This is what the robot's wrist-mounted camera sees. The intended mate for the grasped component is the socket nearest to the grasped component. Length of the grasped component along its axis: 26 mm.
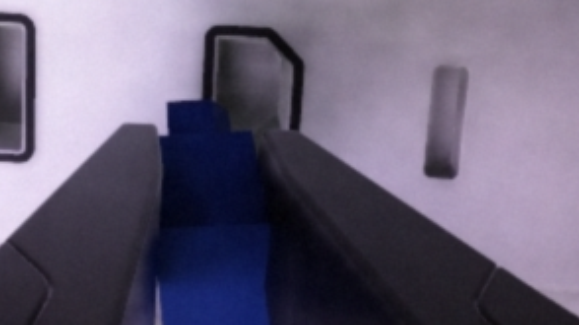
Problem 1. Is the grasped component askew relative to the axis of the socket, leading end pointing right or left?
Left
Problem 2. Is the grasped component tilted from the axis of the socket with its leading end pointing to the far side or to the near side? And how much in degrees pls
Near side, 15°
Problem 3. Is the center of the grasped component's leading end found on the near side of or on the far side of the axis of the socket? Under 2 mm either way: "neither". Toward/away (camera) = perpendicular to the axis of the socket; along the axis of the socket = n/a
Far side
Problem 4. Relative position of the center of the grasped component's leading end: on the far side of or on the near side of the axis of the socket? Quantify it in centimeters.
Far side, 0.30 cm
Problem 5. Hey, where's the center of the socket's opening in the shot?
[251, 103]
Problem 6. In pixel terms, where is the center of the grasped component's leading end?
[200, 150]
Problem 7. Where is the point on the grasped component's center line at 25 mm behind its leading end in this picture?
[214, 292]
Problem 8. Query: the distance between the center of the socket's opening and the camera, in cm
13.1 cm
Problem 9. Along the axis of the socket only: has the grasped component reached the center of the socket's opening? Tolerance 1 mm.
No
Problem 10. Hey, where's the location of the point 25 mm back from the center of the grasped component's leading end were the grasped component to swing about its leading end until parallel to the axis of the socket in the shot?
[199, 241]
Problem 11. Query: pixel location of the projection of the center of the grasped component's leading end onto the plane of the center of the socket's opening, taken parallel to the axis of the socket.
[200, 125]
